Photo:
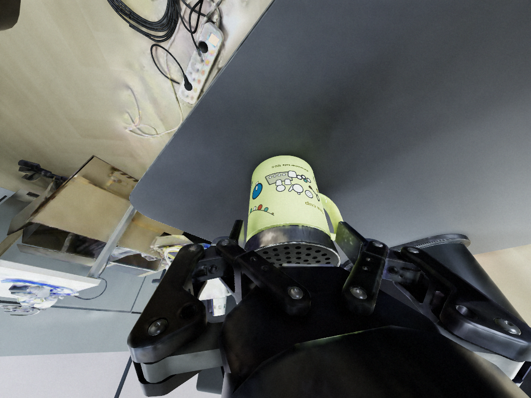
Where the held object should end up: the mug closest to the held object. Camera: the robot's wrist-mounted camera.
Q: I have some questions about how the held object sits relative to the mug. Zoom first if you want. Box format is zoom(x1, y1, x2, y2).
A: zoom(210, 170, 360, 320)
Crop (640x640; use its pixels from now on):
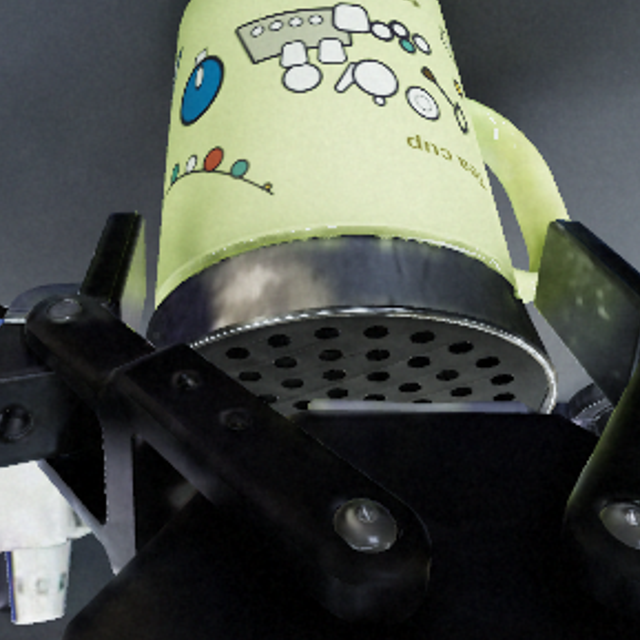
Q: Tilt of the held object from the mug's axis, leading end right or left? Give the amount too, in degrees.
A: 1° left
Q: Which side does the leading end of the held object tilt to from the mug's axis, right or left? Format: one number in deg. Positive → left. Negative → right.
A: +1
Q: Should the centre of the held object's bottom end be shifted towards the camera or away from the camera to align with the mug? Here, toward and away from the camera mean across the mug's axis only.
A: Away
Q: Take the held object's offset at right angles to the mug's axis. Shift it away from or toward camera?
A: Away
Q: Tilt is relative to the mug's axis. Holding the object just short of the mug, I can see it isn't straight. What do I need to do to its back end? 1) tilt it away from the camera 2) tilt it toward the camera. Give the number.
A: 1
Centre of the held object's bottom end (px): (332, 339)
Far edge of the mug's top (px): (340, 384)
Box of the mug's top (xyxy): [156, 226, 519, 384]
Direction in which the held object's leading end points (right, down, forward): [-0.01, -0.72, 0.70]
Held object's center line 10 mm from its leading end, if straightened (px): (336, 382)
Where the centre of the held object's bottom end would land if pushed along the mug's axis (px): (330, 313)
